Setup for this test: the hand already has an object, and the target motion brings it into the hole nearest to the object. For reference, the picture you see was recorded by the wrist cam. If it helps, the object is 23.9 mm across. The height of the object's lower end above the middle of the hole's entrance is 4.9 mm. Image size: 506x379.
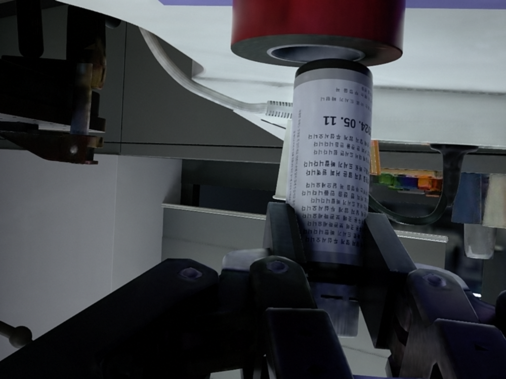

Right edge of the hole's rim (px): (360, 56)
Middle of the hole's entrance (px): (315, 54)

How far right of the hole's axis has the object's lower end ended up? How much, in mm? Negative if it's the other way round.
6

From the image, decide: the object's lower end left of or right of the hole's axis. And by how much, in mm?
6 mm right

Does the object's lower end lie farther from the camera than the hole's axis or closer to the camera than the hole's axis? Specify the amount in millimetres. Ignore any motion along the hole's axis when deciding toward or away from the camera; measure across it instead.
1 mm farther

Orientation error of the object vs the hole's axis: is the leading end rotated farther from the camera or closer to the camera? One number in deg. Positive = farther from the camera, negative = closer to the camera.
15

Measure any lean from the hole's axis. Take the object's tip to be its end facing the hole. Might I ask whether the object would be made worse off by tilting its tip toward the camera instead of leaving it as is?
No
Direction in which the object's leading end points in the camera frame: [0.08, -0.98, 0.20]
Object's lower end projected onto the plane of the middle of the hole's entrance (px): (334, 56)
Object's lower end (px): (333, 72)
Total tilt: 15°
